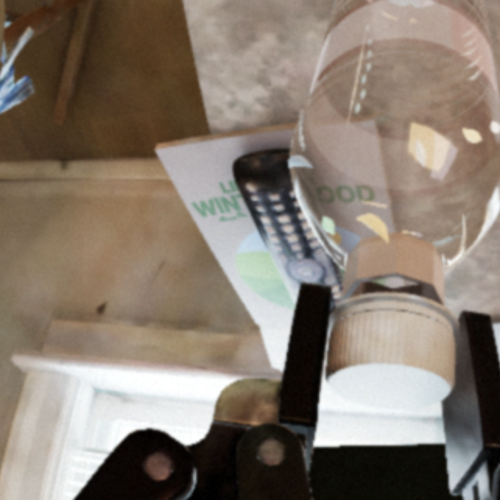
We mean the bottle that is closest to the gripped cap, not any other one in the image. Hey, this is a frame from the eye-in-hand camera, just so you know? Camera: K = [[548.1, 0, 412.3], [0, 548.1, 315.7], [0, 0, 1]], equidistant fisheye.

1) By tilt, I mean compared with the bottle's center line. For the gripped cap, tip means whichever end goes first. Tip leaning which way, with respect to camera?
Toward the camera.

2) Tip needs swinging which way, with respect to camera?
Away from the camera.

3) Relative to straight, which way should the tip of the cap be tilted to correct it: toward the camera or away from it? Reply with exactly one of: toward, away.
away
